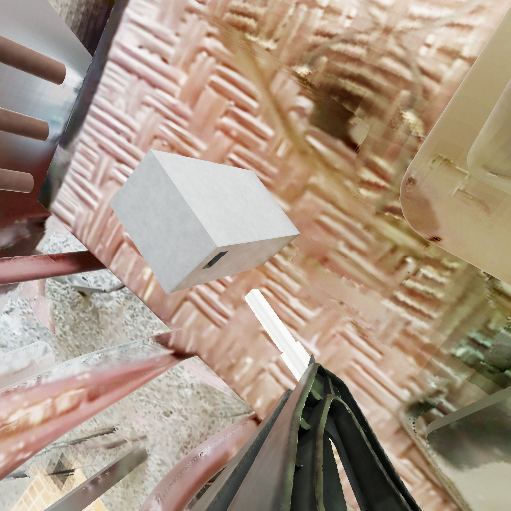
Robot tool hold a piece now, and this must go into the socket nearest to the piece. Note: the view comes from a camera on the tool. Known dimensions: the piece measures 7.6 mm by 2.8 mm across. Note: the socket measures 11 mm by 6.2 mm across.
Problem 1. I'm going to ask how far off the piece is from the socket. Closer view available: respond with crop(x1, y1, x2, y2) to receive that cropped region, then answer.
crop(150, 190, 330, 370)
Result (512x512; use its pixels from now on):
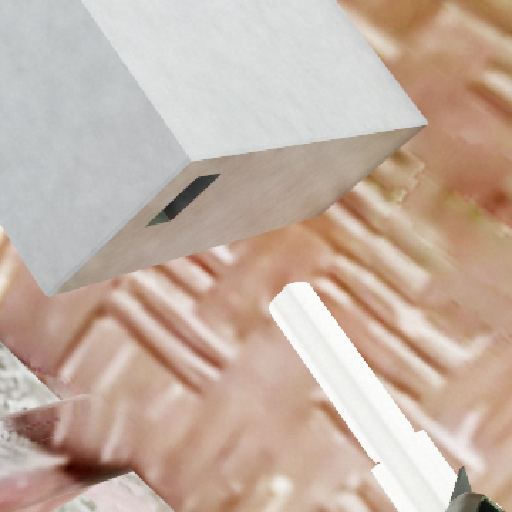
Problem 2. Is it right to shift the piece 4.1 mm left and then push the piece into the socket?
No. Swing the piece's rear end 10 degrees away from the camera, pivoting on its leading end. Then make that move, and slide it straight in.
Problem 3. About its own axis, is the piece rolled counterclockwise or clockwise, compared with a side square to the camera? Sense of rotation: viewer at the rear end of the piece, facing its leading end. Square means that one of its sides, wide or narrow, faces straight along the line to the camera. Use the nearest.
counterclockwise
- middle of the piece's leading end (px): (285, 292)
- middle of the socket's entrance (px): (183, 199)
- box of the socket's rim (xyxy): [143, 172, 223, 227]
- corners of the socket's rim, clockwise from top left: (143, 227), (197, 177), (223, 172), (171, 220)
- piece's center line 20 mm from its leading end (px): (377, 422)
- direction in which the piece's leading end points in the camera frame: [-0.56, -0.74, 0.37]
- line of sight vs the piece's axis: 72 degrees
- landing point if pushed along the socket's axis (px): (209, 182)
